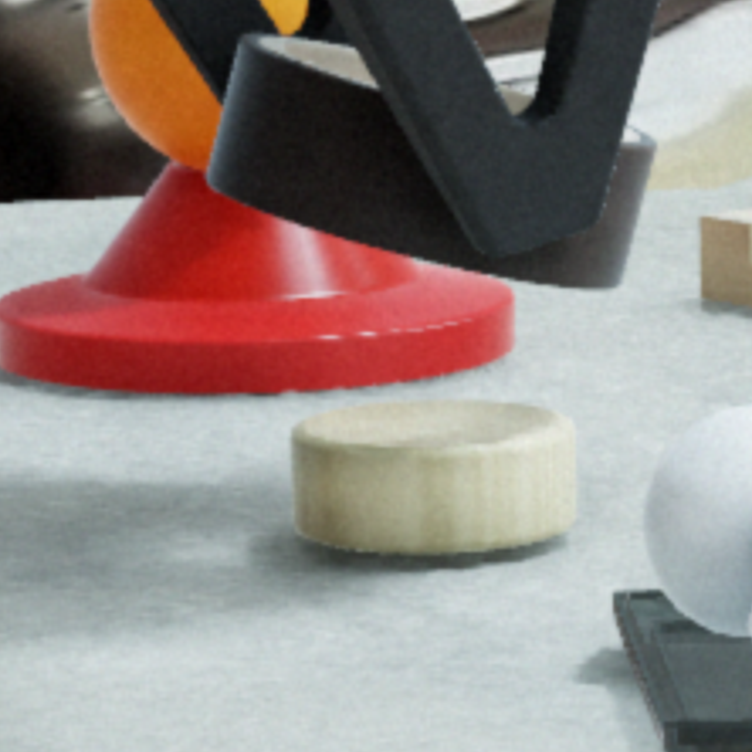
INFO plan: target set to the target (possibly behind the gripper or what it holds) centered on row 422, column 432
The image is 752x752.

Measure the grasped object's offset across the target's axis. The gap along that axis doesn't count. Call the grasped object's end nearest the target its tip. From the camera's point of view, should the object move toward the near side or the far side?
Toward the near side.
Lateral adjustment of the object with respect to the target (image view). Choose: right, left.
Right
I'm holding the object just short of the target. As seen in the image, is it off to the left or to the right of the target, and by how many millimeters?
To the left, 2 mm
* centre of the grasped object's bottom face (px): [413, 232]
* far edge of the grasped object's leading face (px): [411, 207]
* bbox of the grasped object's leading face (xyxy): [205, 175, 620, 291]
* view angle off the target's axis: 80 deg
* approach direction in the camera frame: [0.02, 0.98, 0.18]
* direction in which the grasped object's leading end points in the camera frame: [-0.25, 0.96, 0.13]
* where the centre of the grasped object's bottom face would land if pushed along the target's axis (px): [417, 409]
